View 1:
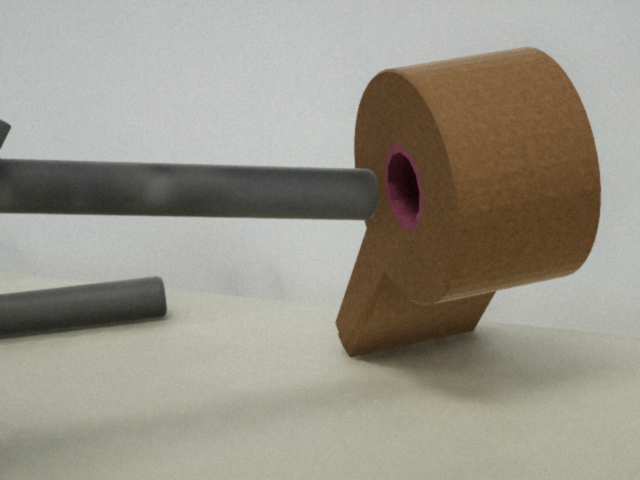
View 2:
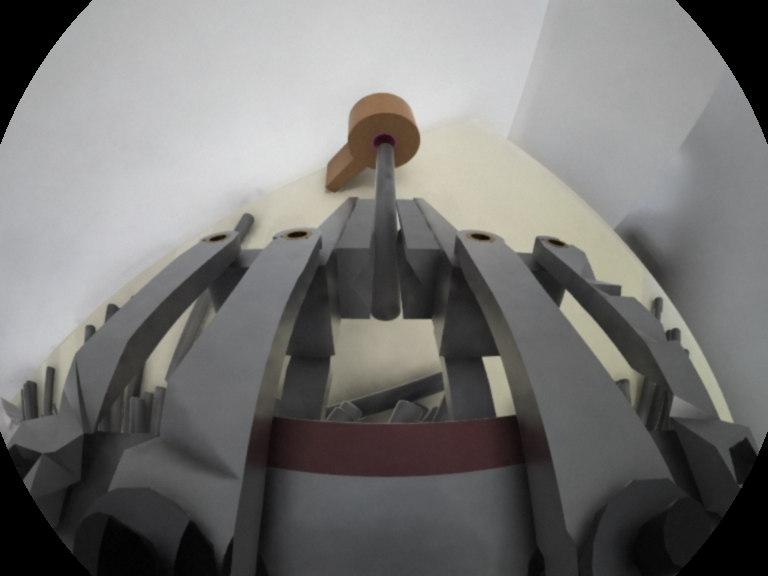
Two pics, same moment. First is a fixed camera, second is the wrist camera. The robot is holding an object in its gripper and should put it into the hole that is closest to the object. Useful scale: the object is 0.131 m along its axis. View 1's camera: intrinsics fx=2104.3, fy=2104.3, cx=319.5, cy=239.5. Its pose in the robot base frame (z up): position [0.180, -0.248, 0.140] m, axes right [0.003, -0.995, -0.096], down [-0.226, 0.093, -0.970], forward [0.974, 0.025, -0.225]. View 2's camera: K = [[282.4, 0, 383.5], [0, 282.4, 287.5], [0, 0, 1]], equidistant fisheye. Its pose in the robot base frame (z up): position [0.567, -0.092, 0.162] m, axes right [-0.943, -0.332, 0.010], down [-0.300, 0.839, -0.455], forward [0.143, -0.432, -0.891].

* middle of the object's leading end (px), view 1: (372,194)
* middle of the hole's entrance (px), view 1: (403,188)
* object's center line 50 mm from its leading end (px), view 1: (145,189)
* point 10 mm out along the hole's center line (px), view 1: (361,195)
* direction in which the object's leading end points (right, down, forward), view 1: [0.94, 0.01, 0.33]
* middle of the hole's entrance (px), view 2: (384,143)
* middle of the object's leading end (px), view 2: (385,149)
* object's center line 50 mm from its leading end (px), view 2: (385,186)
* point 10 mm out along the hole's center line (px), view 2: (385,151)
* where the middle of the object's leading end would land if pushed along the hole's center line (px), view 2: (384,143)
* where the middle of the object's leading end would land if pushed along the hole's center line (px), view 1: (403,189)
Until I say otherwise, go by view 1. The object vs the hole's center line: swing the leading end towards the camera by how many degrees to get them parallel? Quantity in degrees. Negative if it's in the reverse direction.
-2
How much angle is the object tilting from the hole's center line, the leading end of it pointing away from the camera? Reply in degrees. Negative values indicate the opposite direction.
-2
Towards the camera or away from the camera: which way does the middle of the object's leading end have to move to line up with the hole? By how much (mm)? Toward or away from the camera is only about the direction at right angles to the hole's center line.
away, 0.1 mm
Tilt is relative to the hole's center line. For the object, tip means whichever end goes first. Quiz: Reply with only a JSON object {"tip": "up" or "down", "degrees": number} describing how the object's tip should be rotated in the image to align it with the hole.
{"tip": "up", "degrees": 11}
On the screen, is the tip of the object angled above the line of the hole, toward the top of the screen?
No
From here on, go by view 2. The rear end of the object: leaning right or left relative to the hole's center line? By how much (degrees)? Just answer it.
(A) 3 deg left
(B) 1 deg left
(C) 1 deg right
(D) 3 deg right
A
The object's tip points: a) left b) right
b
